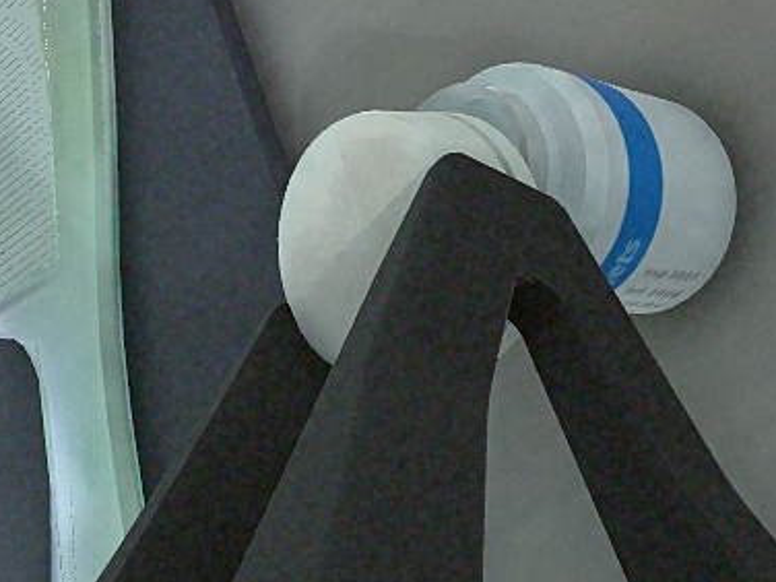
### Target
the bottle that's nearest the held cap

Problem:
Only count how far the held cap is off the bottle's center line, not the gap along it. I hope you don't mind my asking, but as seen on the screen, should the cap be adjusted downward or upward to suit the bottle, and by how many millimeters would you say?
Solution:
Upward, 7.7 mm
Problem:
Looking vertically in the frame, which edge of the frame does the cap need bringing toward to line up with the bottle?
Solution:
The top edge
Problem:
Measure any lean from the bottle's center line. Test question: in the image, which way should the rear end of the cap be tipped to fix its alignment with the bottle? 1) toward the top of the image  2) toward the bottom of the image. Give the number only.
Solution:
1
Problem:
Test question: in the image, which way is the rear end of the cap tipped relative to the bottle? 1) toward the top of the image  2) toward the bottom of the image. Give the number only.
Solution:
2
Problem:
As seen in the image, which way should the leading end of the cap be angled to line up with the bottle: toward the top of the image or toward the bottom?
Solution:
bottom
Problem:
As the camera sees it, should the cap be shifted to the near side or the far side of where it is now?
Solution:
the far side
